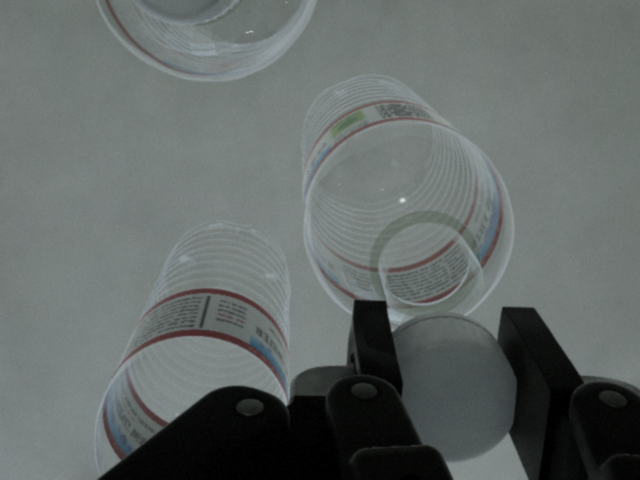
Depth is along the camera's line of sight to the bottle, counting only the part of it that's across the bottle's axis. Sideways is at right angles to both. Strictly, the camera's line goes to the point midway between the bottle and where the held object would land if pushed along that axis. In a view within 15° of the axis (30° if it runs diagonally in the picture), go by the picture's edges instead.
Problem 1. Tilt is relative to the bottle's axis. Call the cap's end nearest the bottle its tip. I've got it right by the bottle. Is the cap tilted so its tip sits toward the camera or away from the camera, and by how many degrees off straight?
Tip away from the camera, 3°
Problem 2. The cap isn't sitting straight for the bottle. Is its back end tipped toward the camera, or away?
Toward
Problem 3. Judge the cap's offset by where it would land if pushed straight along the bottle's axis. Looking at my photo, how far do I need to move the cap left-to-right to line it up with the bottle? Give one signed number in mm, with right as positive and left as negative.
+6.9 mm
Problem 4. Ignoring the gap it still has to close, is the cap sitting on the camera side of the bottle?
No
